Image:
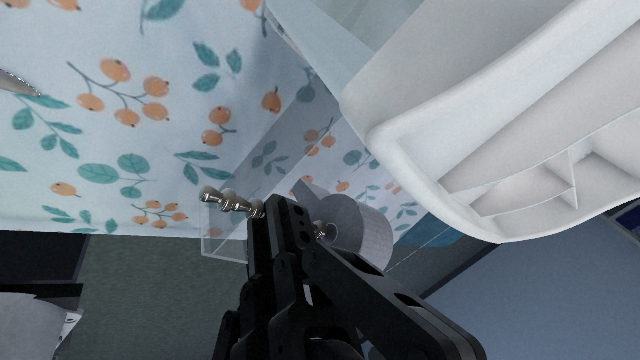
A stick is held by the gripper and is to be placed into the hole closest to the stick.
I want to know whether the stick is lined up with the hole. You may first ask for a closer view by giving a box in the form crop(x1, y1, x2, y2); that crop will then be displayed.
crop(250, 190, 350, 290)
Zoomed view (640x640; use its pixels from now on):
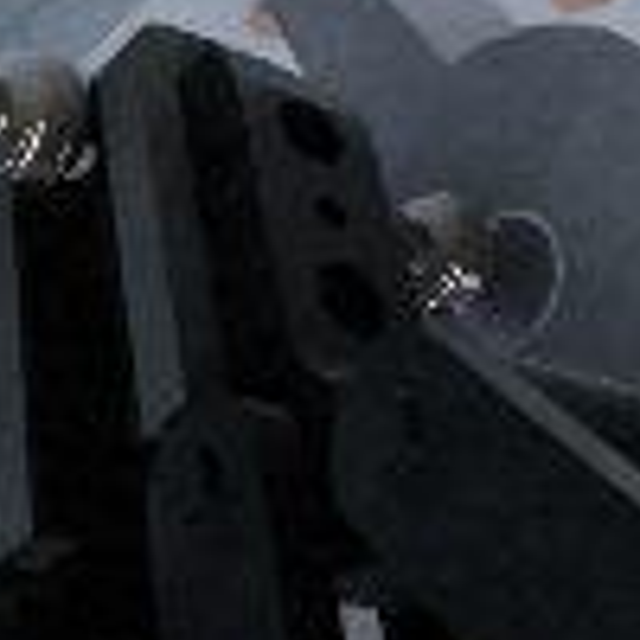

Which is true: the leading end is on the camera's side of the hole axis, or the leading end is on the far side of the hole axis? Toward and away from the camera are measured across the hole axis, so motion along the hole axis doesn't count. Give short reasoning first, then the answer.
Leading end at [457, 262], hole at [507, 278]
Gap along the axis ≈ 3.2 mm
Pushed straight in, it lands at [478, 268]
Its miss has a component of 30.2 px away from the camera
Scale that way ≈ 7.13 px/mm
Offset = 30.2 / 7.13 = 4.2 mm
=> Far side

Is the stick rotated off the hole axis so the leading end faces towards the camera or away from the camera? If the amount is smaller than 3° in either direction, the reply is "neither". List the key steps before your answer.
If it were straight, the stick would be seen about 45° from end-on
It's seen about 49° from end-on
Its rear end leans 49 - 45 = 4° away from the camera, so its leading end points towards the camera
=> Towards

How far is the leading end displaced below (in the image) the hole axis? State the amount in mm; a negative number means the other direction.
-0.2

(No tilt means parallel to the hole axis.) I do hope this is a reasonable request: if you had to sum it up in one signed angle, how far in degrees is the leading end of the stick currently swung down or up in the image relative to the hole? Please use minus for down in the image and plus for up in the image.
-2°

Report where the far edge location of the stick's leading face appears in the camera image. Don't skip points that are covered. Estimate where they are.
[421, 251]

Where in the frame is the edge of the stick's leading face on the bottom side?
[440, 319]

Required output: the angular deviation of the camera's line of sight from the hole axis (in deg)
43

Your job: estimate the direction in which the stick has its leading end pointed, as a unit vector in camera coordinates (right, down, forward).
[0.73, 0.35, 0.59]

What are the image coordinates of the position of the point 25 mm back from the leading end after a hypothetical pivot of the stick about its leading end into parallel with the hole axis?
[271, 208]
